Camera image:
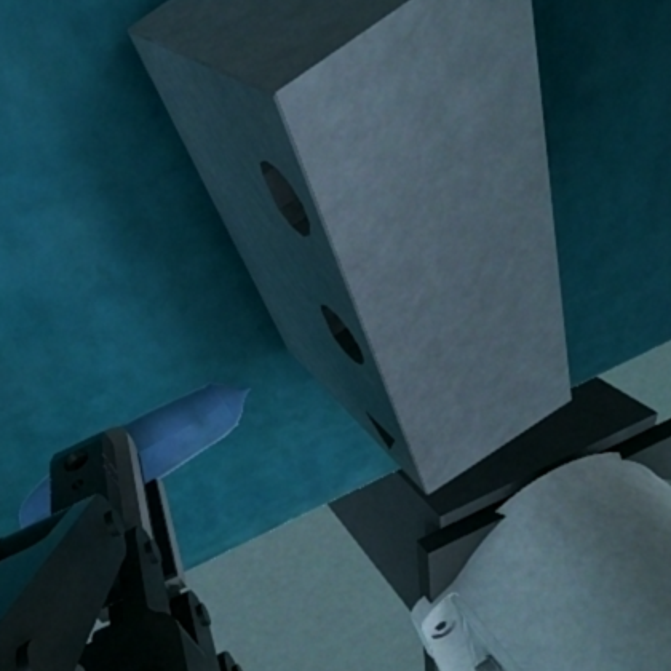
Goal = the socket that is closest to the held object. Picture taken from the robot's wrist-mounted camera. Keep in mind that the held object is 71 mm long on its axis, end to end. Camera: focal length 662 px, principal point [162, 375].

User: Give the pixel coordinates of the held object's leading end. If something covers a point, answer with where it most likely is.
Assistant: [251, 387]
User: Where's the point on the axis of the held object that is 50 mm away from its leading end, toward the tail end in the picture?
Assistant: [88, 482]
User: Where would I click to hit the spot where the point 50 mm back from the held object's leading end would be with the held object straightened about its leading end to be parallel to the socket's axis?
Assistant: [96, 492]
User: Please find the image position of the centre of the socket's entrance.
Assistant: [341, 335]
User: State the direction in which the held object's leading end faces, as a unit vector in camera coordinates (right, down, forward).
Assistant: [0.86, -0.50, 0.02]
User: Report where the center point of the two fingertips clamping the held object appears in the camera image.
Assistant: [109, 485]
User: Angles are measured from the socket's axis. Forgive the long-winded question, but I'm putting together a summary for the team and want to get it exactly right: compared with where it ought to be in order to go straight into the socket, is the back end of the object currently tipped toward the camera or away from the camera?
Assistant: Toward
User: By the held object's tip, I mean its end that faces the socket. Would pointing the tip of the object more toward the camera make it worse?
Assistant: No
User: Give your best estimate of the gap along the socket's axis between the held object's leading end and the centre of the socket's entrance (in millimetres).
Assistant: 26.3 mm
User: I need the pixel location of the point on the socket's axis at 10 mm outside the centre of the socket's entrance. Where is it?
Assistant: [309, 356]
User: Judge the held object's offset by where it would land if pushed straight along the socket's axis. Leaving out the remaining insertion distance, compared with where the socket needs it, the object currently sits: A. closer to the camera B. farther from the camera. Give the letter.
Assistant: B
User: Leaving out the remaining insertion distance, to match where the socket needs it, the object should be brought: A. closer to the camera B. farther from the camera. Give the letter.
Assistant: A
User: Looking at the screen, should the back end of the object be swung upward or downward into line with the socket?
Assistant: downward
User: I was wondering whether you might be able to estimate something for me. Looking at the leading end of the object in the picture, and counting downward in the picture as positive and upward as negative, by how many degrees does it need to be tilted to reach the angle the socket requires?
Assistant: -4°
